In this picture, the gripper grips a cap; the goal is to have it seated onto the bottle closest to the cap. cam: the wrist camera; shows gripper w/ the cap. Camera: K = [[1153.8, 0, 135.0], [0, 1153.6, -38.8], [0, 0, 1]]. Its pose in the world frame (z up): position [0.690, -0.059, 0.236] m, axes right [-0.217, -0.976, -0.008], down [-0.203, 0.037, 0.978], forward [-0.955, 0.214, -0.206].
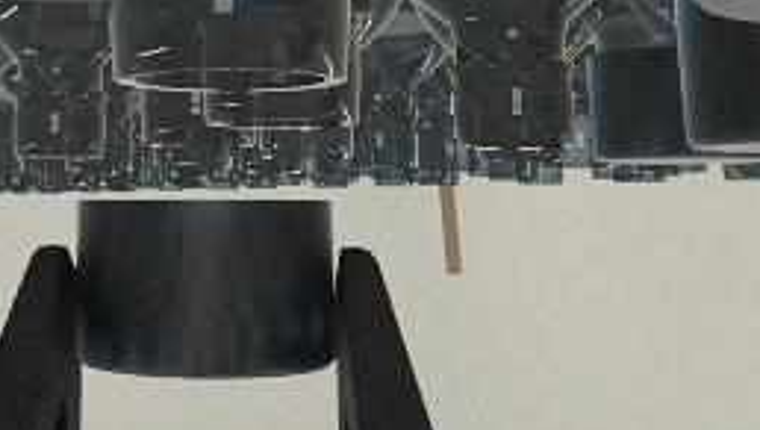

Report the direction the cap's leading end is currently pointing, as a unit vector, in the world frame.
[0.00, 0.01, -1.00]

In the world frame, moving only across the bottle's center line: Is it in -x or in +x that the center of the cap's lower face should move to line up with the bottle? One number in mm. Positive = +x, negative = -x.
9

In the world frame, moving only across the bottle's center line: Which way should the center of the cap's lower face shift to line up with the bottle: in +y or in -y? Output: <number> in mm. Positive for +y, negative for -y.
-4

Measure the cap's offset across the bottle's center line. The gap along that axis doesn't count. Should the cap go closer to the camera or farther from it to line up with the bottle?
Closer

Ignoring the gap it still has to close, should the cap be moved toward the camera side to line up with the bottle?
Yes

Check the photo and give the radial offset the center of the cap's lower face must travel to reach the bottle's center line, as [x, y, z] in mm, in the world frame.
[8.7, -4.2, 0.0]

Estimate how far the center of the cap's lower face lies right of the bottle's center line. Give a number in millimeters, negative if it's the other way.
-3

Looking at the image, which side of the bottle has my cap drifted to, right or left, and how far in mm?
Left, 3 mm

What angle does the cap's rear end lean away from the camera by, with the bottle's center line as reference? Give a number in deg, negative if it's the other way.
-0.2
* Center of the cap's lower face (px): [203, 200]
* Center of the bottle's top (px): [229, 81]
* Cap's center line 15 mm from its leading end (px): [205, 341]
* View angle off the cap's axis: 89.6 deg
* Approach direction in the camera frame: [0.01, -0.98, 0.21]
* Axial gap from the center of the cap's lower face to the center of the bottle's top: 12 mm
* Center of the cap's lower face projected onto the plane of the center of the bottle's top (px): [203, 89]
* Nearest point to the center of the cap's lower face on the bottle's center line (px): [230, 200]
